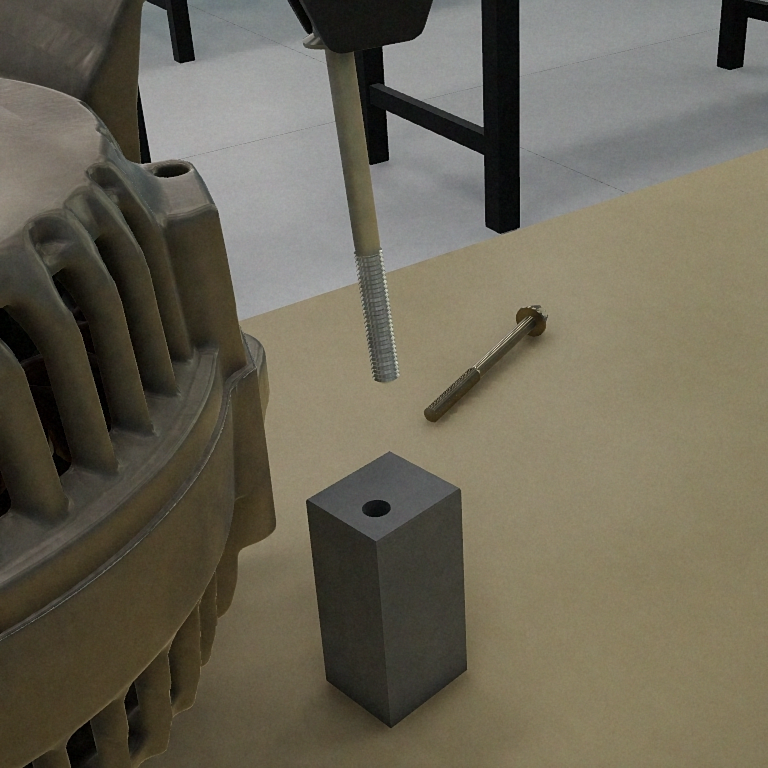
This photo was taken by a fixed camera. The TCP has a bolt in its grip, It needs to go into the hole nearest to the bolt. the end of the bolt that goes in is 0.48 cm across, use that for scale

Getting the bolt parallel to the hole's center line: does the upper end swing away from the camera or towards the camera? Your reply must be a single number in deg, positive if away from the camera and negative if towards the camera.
-2

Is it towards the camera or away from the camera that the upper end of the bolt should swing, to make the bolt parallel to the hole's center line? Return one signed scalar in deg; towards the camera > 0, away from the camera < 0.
2

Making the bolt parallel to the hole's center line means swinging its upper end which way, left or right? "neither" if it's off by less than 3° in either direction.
right

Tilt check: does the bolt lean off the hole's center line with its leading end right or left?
right

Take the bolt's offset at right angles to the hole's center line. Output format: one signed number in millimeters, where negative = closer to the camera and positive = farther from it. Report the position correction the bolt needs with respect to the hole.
2.4

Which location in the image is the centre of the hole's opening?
(376,508)

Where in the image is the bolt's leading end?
(386,379)

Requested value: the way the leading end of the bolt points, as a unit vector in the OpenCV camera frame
[0.13, 0.87, 0.48]

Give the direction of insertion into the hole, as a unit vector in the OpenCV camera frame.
[0.06, 0.86, 0.51]

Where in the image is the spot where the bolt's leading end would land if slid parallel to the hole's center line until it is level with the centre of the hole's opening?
(395,514)
